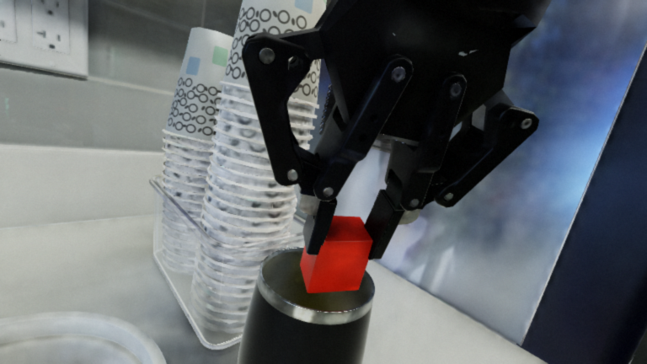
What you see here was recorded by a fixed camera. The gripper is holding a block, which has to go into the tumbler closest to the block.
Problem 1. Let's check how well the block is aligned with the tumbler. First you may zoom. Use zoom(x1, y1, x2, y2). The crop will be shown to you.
zoom(200, 144, 420, 364)
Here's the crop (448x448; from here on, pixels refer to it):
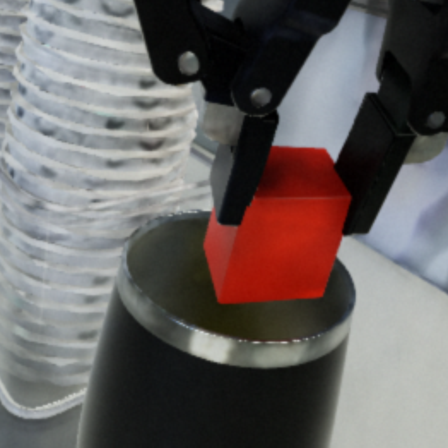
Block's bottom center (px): (260, 271)

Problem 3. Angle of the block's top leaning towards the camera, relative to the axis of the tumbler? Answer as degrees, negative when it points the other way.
3

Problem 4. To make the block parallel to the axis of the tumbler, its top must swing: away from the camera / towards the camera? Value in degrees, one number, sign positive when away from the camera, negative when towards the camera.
3
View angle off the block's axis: 57 degrees
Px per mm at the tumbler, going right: 3.0

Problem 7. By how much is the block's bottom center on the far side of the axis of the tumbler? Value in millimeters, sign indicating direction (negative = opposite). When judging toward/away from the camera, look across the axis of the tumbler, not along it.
-9.2
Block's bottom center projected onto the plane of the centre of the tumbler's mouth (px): (257, 284)
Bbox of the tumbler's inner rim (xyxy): [126, 210, 350, 343]
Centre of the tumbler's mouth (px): (239, 264)
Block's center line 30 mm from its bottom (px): (282, 187)
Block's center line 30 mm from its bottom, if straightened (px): (280, 185)
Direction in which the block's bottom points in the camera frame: [-0.21, 0.94, 0.26]
